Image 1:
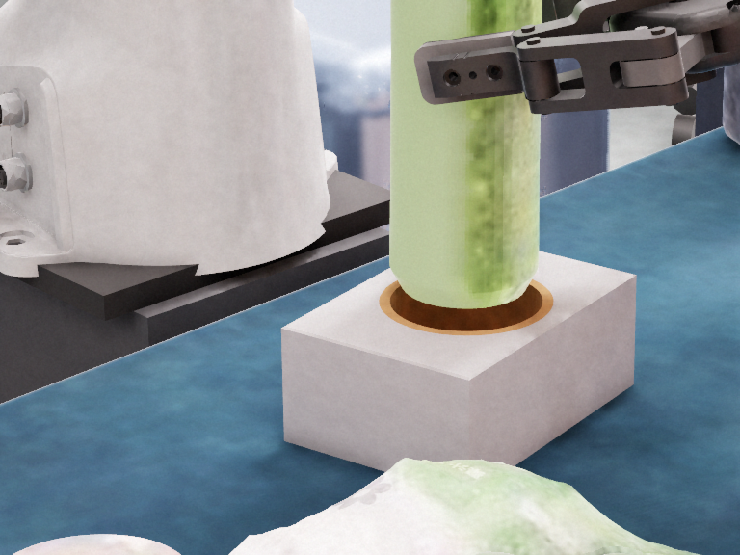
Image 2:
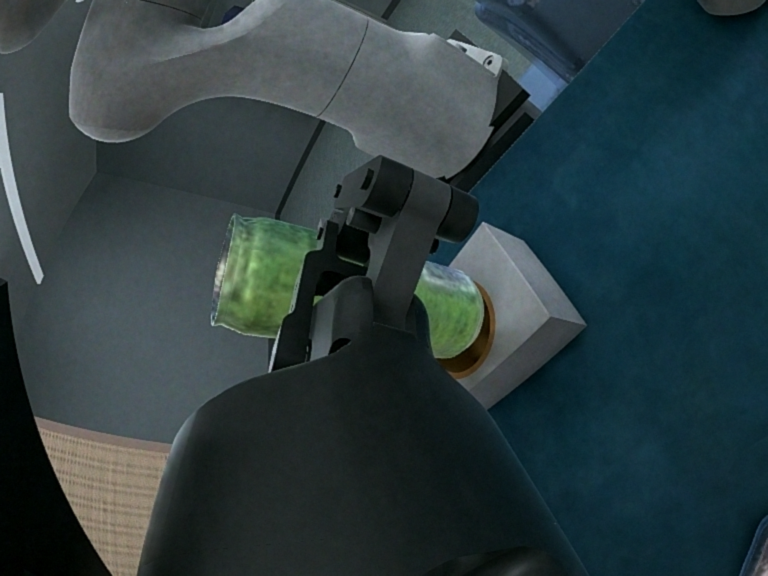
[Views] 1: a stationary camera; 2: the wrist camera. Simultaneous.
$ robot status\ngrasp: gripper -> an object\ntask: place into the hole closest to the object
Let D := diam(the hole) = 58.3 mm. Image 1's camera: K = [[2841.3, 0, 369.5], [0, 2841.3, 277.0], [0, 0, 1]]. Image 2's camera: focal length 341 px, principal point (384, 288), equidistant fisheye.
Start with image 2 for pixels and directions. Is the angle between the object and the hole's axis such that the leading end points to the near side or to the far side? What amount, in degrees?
Far side, 1 deg
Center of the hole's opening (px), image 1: (466, 300)
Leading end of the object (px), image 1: (463, 285)
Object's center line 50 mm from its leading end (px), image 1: (465, 163)
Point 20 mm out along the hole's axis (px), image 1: (466, 251)
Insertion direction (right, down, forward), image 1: [0.01, 0.92, 0.38]
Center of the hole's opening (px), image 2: (457, 328)
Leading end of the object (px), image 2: (457, 315)
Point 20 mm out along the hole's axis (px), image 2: (434, 325)
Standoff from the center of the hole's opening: 2.6 mm
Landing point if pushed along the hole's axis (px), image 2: (459, 315)
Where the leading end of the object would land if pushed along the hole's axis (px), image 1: (463, 291)
